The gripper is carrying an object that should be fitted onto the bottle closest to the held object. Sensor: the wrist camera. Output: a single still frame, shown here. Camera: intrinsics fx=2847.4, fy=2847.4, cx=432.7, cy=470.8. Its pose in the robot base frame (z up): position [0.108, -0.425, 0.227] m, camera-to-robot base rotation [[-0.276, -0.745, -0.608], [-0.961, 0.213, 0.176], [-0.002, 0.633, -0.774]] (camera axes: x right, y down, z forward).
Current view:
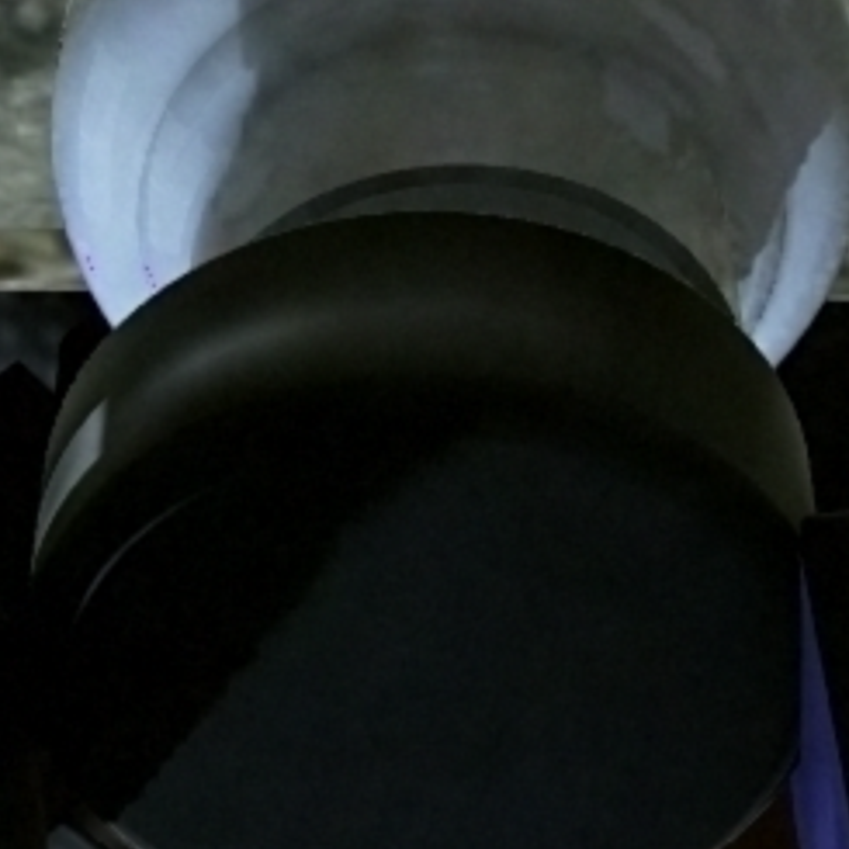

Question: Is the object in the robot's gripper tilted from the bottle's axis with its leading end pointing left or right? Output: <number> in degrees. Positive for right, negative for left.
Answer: -1
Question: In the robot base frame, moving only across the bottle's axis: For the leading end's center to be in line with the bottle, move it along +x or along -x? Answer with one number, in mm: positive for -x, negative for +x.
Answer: 0
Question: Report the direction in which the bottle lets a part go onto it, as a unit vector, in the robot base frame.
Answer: [0.00, 0.00, -1.00]
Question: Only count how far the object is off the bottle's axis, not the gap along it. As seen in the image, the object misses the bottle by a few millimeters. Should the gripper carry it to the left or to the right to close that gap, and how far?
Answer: To the right, 2 mm
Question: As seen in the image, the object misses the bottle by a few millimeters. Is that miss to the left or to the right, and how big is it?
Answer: To the left, 2 mm
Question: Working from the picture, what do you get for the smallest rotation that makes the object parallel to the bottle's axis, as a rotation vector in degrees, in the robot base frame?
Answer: [1, 4, 0]
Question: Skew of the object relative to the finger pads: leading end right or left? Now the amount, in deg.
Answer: 1 degree right
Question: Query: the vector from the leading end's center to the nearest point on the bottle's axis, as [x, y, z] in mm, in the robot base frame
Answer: [-0.5, -1.9, 0.0]
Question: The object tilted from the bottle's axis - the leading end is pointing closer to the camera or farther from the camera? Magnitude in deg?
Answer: 4 degrees closer
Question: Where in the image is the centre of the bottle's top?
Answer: (462, 405)
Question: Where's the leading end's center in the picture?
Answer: (426, 504)
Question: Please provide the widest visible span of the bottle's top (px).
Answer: 574
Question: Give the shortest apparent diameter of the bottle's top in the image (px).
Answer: 450
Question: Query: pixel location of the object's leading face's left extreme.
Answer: (45, 508)
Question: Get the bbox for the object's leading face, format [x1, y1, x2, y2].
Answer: [43, 204, 807, 755]
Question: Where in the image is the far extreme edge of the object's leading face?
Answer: (428, 756)
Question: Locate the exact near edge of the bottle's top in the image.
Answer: (463, 161)
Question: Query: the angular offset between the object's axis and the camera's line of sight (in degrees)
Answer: 44
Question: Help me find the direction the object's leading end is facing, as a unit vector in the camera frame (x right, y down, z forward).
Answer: [-0.01, -0.69, 0.73]
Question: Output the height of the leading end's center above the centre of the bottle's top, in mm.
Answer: 8
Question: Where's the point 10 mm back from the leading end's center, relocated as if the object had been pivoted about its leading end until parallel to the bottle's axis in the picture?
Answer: (426, 633)
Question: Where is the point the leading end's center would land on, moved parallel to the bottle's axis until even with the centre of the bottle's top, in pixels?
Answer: (427, 406)
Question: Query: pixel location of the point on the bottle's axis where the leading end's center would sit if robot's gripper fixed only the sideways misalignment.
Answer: (463, 503)
